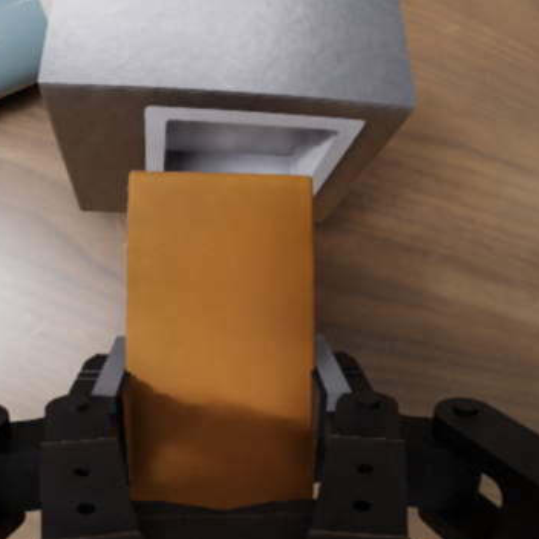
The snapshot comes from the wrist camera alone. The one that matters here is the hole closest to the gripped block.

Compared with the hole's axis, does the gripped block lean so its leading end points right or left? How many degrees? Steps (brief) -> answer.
Leading end at (220, 192)
50 mm back along its center line: (214, 382)
If it were straight, that would be at (217, 383)
The difference has a component of 3.2 px left
At about 3.96 px/mm, that's 3.2 / 3.96 = 0.8 mm
Its back end leans asin(0.8 / 50) = 1° that way, so its leading end points right
Answer: 1° right
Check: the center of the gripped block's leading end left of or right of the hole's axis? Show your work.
Leading end at (220, 192), hole at (240, 167)
Gap along the axis ≈ 15.6 mm
Pushed straight in, it lands at (221, 140)
Its miss has a component of 19.2 px left
Scale that way ≈ 3.45 px/mm
Offset = 19.2 / 3.45 = 5.6 mm
Answer: Left
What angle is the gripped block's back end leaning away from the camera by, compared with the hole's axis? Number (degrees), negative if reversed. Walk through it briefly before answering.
If it were straight, the gripped block would be seen about 69° from end-on
It's seen about 79° from end-on
Its back end leans 79 - 69 = 10° away from the camera, so its leading end points towards the camera
Answer: 10
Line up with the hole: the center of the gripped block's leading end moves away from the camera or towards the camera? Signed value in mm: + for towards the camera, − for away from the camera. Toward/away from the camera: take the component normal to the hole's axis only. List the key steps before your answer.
Leading end at (220, 192), hole at (240, 167)
Gap along the axis ≈ 15.6 mm
Pushed straight in, it lands at (221, 140)
Its miss has a component of 26.8 px towards the camera
Scale that way ≈ 1.42 px/mm
Offset = 26.8 / 1.42 = 18.9 mm
Answer: -18.9
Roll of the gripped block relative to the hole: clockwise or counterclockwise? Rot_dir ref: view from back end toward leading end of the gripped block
Counterclockwise
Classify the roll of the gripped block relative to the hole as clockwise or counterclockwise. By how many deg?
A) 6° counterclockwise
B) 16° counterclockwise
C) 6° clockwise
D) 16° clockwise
A
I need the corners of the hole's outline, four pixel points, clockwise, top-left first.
(166, 119), (340, 130), (294, 202), (162, 195)
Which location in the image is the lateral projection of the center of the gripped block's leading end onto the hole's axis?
(240, 215)
